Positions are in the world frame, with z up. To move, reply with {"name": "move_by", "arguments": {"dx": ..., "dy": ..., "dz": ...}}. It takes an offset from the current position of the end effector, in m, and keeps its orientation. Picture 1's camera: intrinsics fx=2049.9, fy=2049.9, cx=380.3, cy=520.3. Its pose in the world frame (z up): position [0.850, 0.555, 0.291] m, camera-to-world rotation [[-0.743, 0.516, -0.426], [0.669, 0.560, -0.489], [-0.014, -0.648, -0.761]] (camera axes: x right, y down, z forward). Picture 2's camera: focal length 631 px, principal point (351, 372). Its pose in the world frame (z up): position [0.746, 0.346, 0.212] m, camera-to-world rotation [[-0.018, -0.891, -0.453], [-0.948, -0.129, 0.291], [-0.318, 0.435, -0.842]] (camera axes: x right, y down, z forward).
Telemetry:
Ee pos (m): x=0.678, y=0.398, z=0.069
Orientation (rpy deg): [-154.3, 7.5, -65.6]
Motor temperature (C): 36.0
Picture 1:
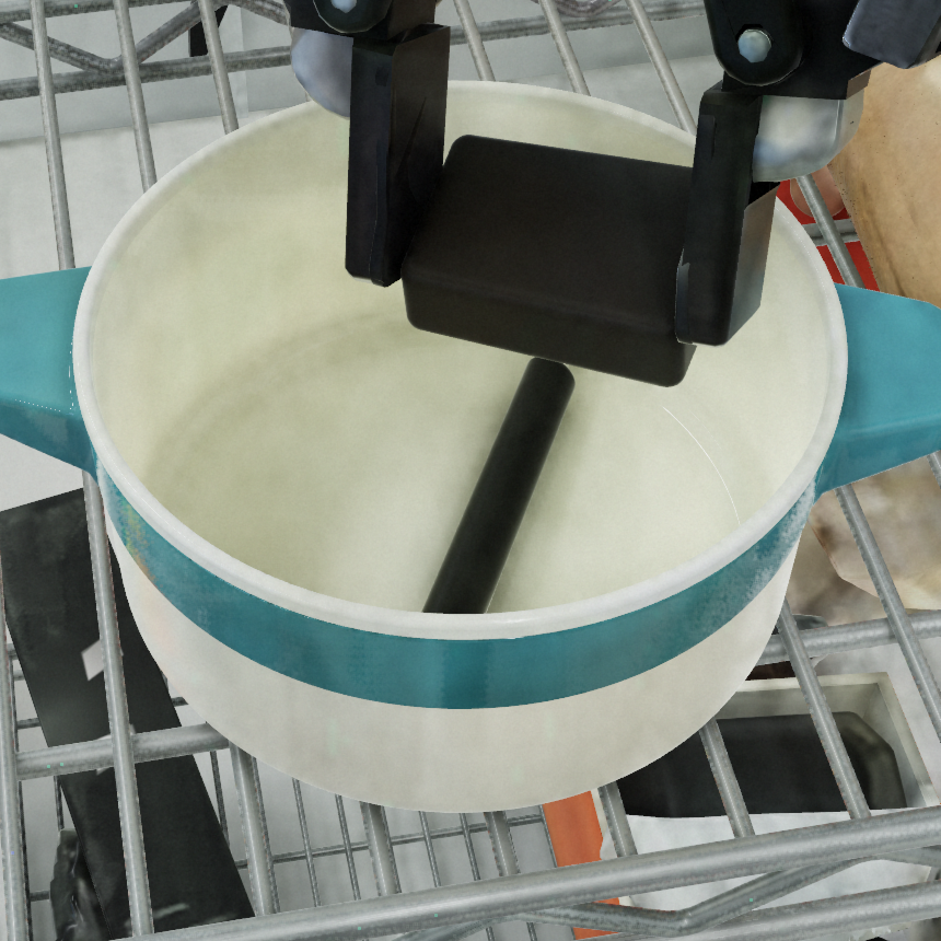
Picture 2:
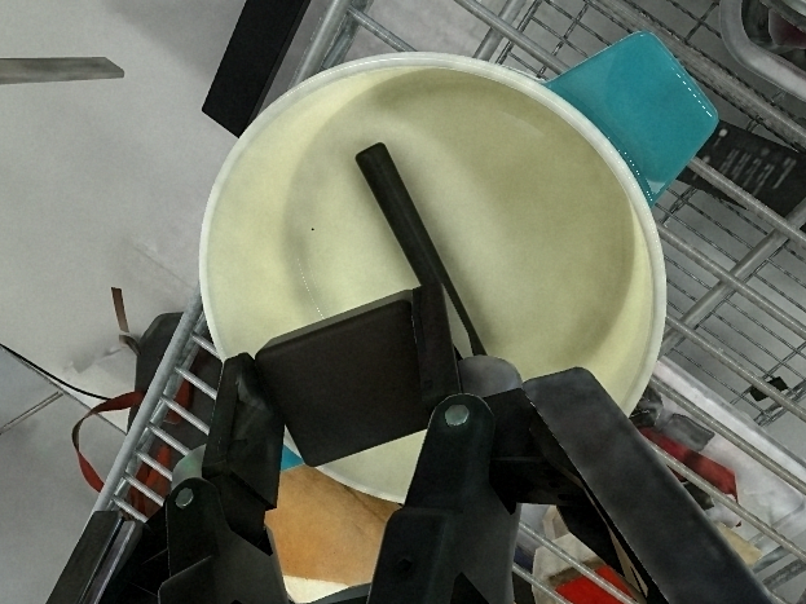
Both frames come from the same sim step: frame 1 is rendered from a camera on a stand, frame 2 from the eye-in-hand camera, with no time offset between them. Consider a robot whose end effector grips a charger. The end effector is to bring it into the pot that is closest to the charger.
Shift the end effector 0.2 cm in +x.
{"name": "move_by", "arguments": {"dx": 0.002, "dy": 0.000, "dz": 0.000}}
